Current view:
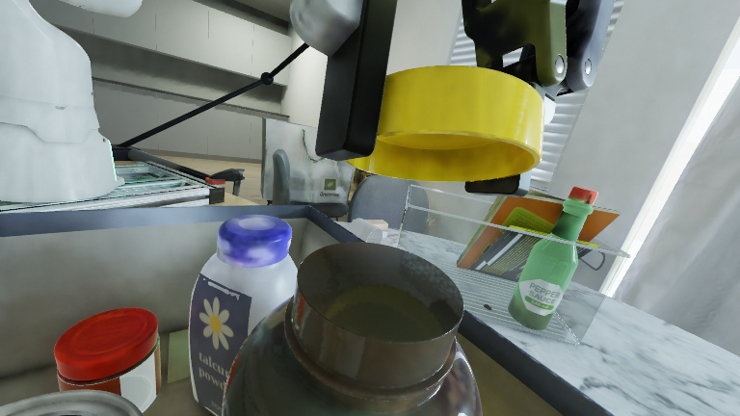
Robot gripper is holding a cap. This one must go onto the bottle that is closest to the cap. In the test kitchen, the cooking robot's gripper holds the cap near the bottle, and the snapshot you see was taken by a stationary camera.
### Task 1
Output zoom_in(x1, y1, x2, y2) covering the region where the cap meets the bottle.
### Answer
zoom_in(280, 20, 650, 390)
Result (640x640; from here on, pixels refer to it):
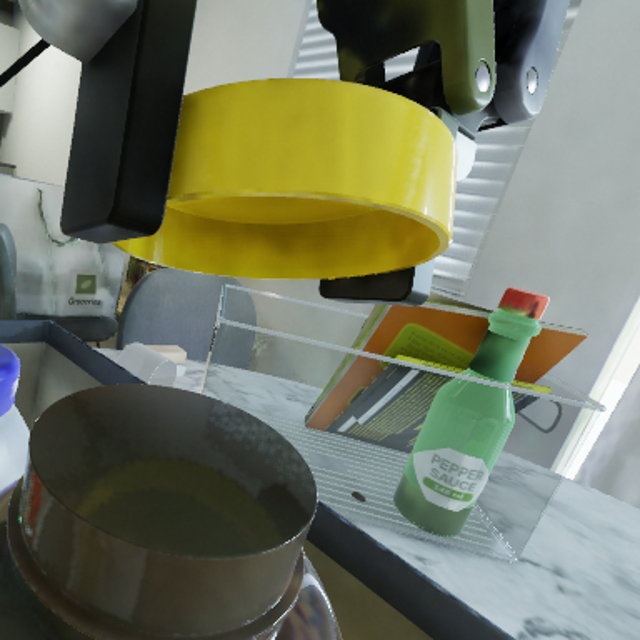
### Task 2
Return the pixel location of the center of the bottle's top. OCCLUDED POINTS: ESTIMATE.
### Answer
[176, 444]
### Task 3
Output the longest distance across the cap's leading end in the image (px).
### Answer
346
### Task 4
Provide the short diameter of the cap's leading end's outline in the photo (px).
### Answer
87
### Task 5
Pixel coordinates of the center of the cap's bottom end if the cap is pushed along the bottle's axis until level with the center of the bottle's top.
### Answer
[218, 423]
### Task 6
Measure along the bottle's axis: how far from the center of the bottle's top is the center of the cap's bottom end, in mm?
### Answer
35 mm
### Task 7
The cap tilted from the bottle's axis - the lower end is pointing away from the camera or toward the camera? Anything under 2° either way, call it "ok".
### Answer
Toward
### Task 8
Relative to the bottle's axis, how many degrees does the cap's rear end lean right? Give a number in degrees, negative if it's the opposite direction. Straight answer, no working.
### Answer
-9
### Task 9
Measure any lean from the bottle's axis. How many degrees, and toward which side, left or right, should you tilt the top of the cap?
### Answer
9 degrees, right
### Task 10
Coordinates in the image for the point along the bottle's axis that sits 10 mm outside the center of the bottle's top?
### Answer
[188, 393]
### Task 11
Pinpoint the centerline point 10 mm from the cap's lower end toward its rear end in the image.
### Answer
[267, 195]
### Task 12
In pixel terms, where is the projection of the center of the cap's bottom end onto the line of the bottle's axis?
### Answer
[222, 249]
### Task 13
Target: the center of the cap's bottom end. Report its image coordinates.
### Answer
[263, 251]
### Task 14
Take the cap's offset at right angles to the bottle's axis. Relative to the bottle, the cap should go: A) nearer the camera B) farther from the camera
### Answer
A
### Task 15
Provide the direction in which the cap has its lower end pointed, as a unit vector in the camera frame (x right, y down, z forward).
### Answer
[-0.09, 0.99, -0.06]
